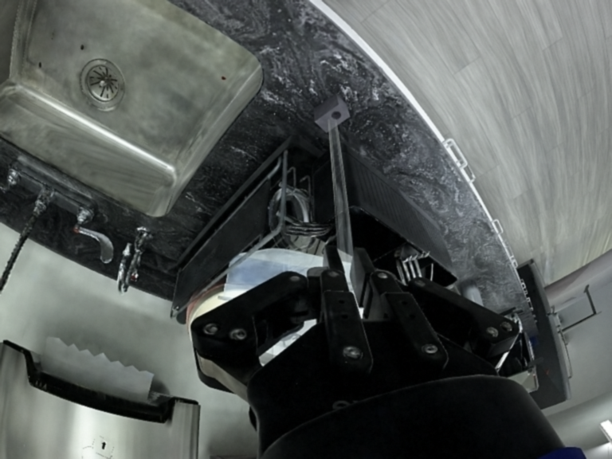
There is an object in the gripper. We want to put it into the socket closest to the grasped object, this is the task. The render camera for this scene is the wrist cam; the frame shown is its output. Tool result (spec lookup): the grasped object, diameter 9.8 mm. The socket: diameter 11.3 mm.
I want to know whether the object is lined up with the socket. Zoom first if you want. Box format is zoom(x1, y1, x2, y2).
zoom(280, 60, 380, 160)
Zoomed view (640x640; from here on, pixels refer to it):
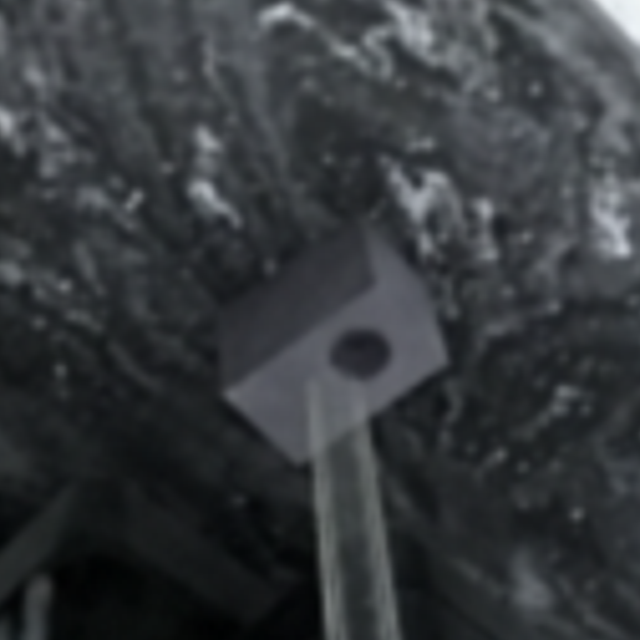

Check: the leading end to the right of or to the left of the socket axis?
Left

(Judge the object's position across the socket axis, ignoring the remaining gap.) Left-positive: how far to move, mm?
-5.7 mm

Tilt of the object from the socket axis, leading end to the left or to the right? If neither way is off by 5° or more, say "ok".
ok

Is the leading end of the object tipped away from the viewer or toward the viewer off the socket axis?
Away

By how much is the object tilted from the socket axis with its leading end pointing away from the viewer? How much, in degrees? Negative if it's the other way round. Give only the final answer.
5
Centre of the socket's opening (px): [360, 354]
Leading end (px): [334, 391]
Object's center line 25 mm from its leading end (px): [342, 456]
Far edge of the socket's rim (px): [364, 380]
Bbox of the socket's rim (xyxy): [329, 328, 390, 380]
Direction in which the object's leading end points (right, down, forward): [0.03, -0.75, 0.66]
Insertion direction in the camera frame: [-0.01, -0.80, 0.60]
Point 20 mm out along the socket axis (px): [371, 409]
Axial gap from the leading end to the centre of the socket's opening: 13.7 mm
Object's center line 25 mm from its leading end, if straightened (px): [347, 466]
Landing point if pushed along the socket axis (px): [328, 354]
